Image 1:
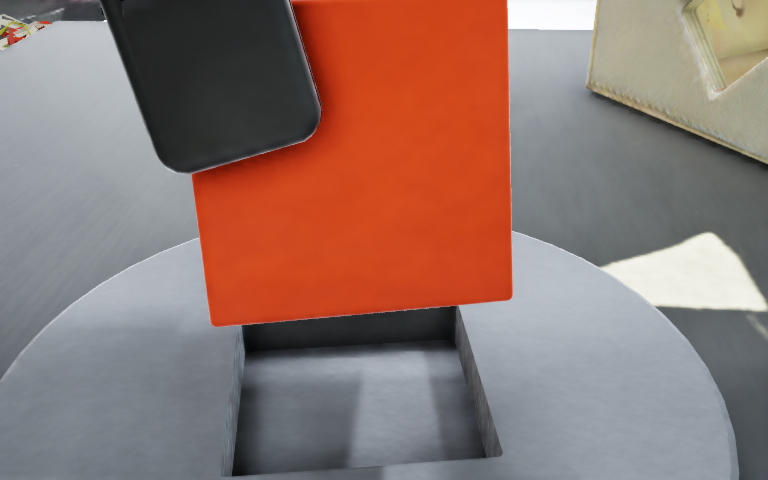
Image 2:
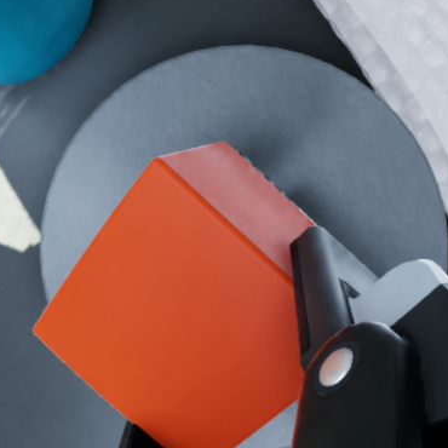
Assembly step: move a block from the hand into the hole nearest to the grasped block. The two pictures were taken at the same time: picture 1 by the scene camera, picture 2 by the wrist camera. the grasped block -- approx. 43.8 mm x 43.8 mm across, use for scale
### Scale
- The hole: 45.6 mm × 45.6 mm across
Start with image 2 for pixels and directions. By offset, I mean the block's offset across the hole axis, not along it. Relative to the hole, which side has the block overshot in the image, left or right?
Left
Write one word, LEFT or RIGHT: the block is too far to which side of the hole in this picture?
LEFT
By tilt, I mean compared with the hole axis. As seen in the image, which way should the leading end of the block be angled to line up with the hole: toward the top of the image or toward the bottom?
bottom
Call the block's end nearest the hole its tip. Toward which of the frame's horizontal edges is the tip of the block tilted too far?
Toward the top edge
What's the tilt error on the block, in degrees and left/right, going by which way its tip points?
9° right
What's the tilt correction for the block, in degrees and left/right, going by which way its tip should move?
9° left
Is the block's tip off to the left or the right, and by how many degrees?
The right, 9°
